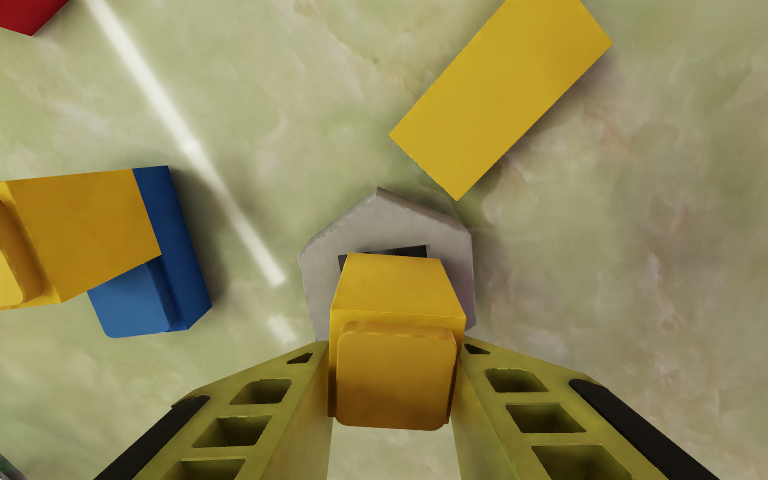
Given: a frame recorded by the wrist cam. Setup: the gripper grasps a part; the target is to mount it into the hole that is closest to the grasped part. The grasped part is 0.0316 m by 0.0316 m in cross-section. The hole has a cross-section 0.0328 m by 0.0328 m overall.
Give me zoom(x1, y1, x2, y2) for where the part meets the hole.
zoom(290, 220, 490, 420)
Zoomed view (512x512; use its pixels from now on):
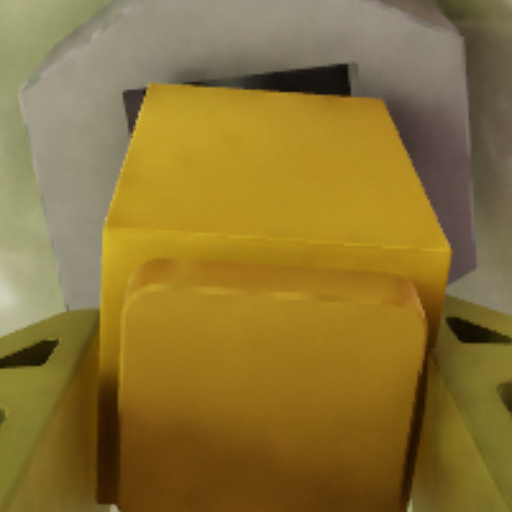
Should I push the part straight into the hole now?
No. Twist the part 12 degrees counterclockwise, as seen from its rear end. Then guide it straight in.
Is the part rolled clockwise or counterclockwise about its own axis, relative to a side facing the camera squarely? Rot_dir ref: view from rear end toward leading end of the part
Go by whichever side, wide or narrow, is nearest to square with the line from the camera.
Clockwise
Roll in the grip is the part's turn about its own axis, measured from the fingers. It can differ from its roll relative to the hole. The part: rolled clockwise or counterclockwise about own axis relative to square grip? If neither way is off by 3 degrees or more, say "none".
Clockwise
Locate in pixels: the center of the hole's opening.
(254,184)
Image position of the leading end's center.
(257,196)
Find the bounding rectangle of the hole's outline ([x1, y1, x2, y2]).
[121, 61, 378, 296]
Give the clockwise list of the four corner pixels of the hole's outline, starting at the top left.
(121,90), (358,61), (378,272), (159,296)
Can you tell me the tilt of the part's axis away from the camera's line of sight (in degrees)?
28
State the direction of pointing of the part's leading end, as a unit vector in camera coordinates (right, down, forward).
[0.00, -0.30, 0.95]
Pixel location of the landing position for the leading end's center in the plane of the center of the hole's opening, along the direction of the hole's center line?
(256,186)
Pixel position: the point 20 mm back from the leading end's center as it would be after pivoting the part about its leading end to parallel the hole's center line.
(258,274)
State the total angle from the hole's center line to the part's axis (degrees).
1
